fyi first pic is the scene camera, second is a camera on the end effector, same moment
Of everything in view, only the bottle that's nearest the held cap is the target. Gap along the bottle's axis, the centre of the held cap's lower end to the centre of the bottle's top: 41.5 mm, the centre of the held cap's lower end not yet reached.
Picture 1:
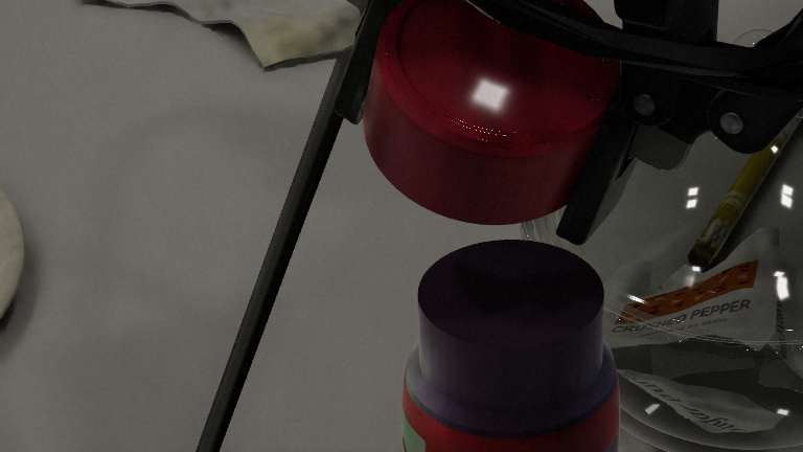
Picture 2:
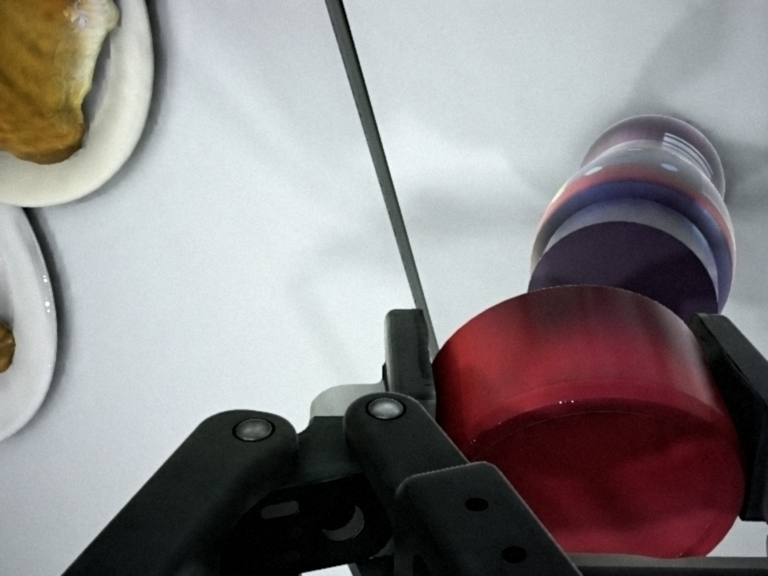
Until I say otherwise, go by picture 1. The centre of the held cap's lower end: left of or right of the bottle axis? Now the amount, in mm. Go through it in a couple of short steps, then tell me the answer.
Leading end at [481, 132], bottle at [510, 292]
Gap along the axis ≈ 41.5 mm
Pushed straight on, it lands at [483, 287]
Its miss has a component of 27.5 px left
Scale that way ≈ 4.44 px/mm
Offset = 27.5 / 4.44 = 6.2 mm
=> left, 6.2 mm
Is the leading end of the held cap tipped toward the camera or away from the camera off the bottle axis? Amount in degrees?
away, 19°
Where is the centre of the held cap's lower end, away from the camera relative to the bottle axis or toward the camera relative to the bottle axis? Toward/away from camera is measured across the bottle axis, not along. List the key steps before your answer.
Picture 1: leading end at [481, 132], bottle at [510, 292]
Picture 2: leading end at [561, 395], bottle at [618, 309]
Let g be the gap along the axis, d the offset away from picture 1's camera, and s the offset to the right in picture 1
s ≈ -6.2 mm
In picture 1 it looks 34.7 mm out along the axis: 0.81 g + 0.59 d = 34.7
In picture 2 it looks 18.0 mm out along the axis: 0.4 g - 0.78 d - 0.48 s = 18.0
Solving: g = 41.4 mm, d = 2.0 mm
=> away
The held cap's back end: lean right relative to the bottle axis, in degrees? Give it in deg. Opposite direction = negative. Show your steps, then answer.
Leading end at [481, 132]
20 mm back along its center line: [497, 74]
If it were straight, that would be at [481, 53]
The difference has a component of 16.2 px right
At about 4.71 px/mm, that's 16.2 / 4.71 = 3.4 mm
Its back end leans asin(3.4 / 20) = 10° that way, so its leading end points left
=> 10
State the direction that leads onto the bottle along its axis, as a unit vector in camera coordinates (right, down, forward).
[0.02, 0.82, 0.57]
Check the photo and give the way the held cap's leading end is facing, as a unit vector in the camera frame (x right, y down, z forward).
[-0.14, 0.59, 0.80]
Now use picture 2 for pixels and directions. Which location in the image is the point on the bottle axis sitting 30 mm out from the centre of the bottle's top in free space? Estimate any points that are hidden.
[603, 368]
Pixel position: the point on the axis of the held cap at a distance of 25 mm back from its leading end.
[581, 500]
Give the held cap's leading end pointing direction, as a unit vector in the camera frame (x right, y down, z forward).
[0.03, -0.58, 0.82]
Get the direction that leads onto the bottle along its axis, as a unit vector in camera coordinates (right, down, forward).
[0.33, -0.37, 0.87]
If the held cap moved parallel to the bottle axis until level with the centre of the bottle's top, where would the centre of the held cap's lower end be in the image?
[589, 309]
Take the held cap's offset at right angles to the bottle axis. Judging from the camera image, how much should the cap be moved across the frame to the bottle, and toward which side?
6.2 mm toward the right
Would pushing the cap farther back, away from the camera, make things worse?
Yes
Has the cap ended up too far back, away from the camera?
Yes
